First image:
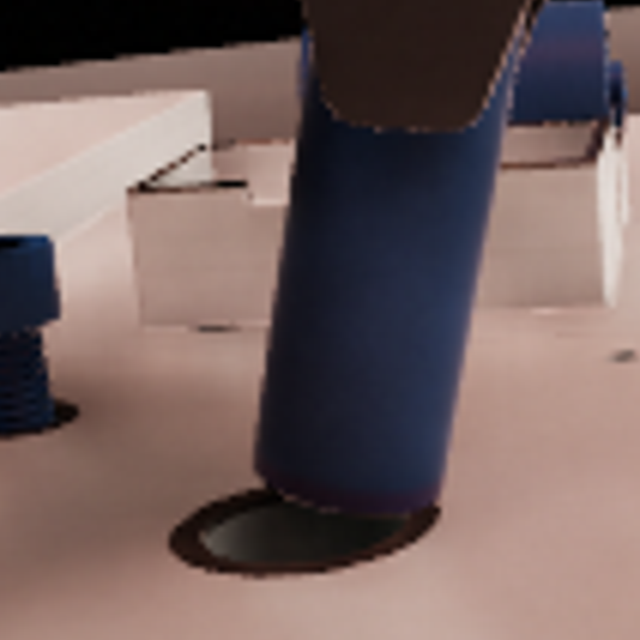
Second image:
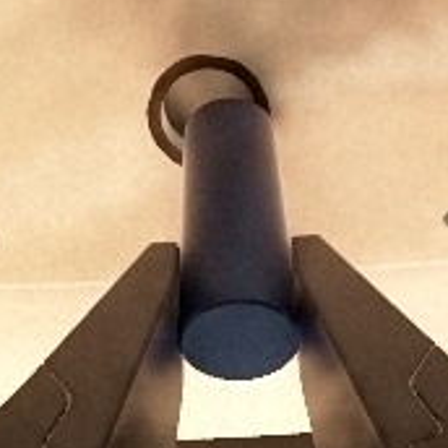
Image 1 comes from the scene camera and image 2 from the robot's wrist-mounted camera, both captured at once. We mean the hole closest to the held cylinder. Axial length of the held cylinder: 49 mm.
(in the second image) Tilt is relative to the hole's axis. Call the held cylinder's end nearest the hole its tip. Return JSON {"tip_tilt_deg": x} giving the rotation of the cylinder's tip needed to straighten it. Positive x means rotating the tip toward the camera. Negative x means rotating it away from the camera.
{"tip_tilt_deg": -15}
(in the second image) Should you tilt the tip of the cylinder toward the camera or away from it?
away
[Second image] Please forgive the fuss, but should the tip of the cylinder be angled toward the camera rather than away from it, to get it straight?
No
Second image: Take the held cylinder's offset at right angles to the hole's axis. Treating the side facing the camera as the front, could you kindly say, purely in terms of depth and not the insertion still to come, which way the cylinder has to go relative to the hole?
Toward the front
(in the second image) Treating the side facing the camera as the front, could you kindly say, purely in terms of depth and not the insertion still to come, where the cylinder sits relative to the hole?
Behind it
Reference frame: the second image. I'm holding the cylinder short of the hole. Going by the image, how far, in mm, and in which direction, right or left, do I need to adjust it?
4 mm, left
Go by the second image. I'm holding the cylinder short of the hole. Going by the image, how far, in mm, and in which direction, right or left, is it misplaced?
4 mm, right
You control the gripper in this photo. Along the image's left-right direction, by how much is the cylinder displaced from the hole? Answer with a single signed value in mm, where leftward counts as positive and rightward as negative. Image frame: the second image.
-4 mm
